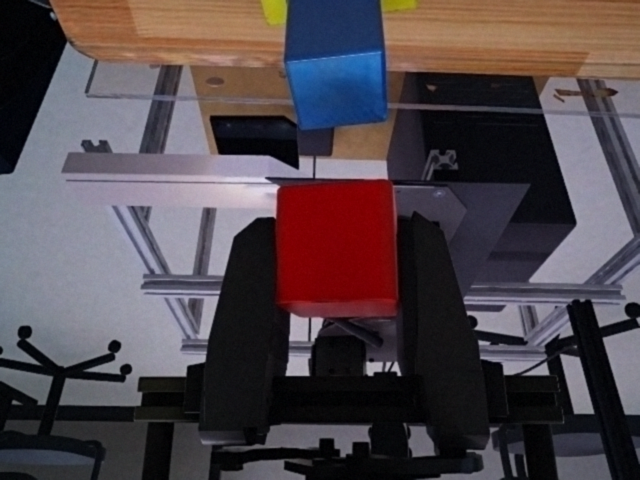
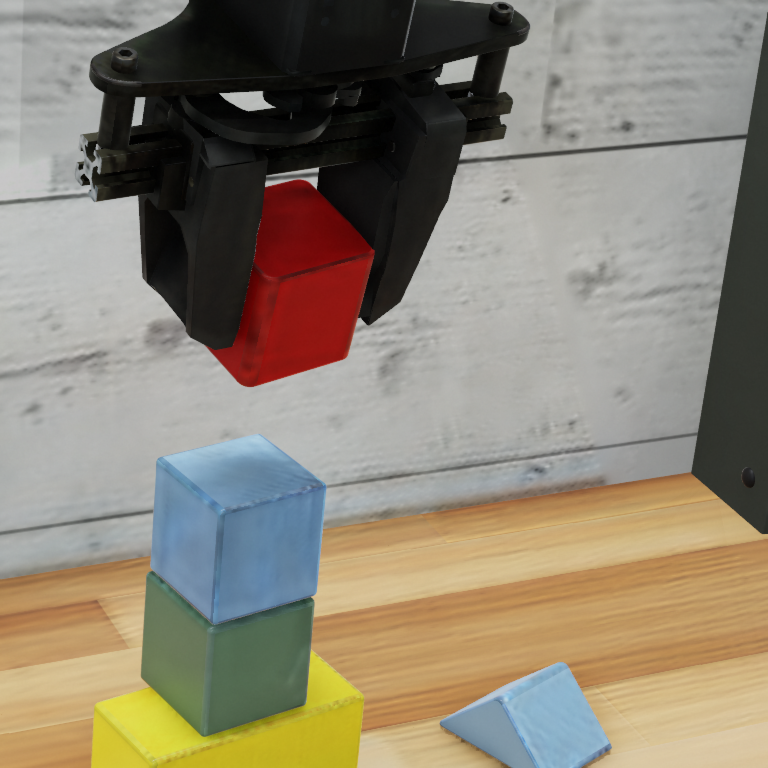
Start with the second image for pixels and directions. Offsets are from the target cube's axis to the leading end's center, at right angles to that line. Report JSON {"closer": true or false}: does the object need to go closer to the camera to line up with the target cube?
{"closer": false}

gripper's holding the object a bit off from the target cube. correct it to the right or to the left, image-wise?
to the left

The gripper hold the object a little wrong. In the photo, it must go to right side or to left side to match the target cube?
Left side

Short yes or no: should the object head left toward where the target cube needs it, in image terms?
Yes

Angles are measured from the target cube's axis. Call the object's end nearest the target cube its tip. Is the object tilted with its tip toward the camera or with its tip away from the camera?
It's tilted 13.5° with its tip away from the camera.

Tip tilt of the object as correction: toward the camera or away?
As correction, the tip should be tilted 13.5° toward the camera.

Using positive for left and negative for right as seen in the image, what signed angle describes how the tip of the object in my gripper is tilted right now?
7.0°

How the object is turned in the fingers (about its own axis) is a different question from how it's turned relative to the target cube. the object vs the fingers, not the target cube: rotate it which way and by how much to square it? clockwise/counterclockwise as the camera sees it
clockwise, 5.8°

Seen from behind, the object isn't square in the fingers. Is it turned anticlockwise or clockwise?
anticlockwise

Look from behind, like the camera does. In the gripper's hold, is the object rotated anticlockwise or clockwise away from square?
It's rotated anticlockwise by 5.8 degrees.

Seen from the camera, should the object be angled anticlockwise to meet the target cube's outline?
No

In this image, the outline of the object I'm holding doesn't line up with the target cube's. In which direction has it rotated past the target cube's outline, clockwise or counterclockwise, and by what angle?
Counterclockwise, 2.7°.
